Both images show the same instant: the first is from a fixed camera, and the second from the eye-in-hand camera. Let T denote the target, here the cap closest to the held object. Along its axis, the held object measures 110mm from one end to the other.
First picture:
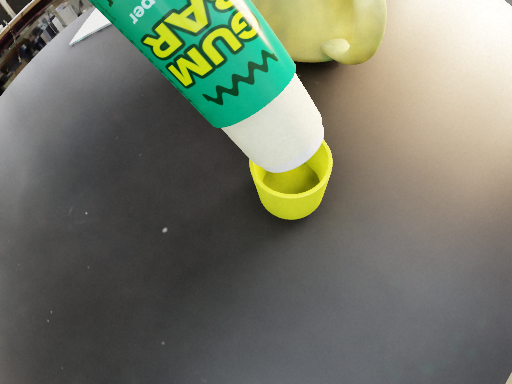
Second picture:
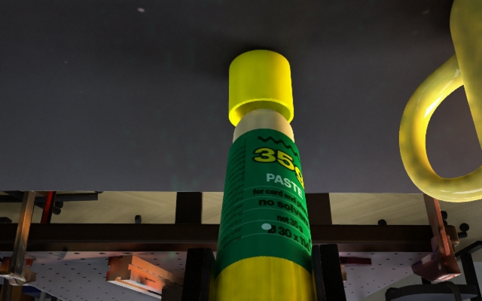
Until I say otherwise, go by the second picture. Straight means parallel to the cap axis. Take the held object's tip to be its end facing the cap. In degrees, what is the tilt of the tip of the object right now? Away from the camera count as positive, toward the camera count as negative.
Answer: +32°
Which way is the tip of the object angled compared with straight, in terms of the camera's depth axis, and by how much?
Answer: Away from the camera, 32°
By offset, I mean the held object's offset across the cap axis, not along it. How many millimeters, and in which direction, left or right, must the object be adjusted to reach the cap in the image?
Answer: 0.7 mm, left
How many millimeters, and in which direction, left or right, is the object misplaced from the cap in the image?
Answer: 0.7 mm, right
